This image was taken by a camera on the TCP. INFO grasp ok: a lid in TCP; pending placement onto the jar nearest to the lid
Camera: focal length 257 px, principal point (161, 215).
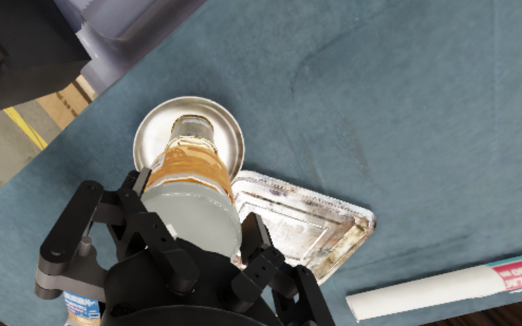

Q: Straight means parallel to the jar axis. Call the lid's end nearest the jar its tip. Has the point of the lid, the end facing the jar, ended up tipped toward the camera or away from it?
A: Toward the camera
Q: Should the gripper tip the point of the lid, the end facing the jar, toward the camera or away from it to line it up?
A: Away from it
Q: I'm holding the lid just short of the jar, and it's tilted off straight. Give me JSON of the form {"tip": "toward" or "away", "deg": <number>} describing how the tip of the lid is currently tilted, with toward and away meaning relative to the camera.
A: {"tip": "toward", "deg": 5}
